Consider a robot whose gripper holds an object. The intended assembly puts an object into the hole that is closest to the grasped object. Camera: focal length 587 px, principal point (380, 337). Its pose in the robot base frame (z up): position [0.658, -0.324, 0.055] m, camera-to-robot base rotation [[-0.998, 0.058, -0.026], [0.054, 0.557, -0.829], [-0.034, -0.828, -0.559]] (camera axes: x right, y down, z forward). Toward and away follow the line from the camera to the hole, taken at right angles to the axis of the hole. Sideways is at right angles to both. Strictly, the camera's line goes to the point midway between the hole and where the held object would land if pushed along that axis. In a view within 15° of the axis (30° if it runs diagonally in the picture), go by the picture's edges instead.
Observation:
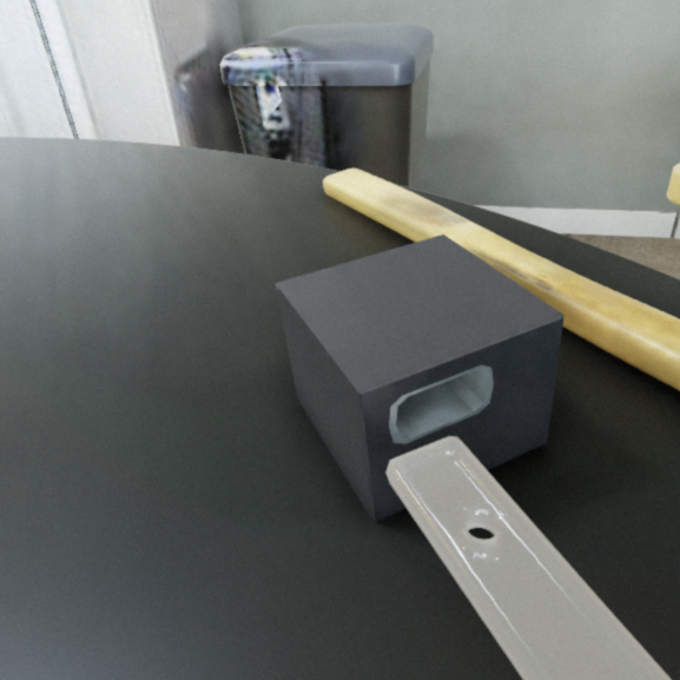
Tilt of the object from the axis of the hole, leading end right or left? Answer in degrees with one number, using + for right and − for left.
1
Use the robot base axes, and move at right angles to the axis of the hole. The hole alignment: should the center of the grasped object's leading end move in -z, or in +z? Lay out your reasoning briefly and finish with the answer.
Move right ≈ 9.7 mm, along [-0.80, -0.35, 0.49]
Move away from the camera ≈ 2.6 mm, along [-0.45, -0.20, -0.87]
z: 9.7 × 0.49 + 2.6 × -0.87 = 2.5 mm
Final answer: +z
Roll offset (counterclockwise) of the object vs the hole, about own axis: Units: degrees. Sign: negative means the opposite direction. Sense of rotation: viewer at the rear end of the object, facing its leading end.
-3
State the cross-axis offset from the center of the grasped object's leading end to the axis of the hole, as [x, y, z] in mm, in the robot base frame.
[-8.9, -3.9, 2.5]
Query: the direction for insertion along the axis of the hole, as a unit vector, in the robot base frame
[0.40, -0.92, 0.00]
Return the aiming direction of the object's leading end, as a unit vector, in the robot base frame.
[0.40, -0.92, 0.03]
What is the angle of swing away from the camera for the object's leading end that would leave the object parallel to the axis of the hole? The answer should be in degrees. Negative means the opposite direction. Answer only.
1
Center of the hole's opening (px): (443, 404)
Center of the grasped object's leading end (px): (419, 453)
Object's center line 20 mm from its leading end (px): (480, 533)
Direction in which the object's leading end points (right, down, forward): [-0.45, -0.51, 0.73]
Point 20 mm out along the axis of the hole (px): (503, 469)
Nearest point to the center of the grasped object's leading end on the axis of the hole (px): (463, 426)
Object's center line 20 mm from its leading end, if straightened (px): (480, 531)
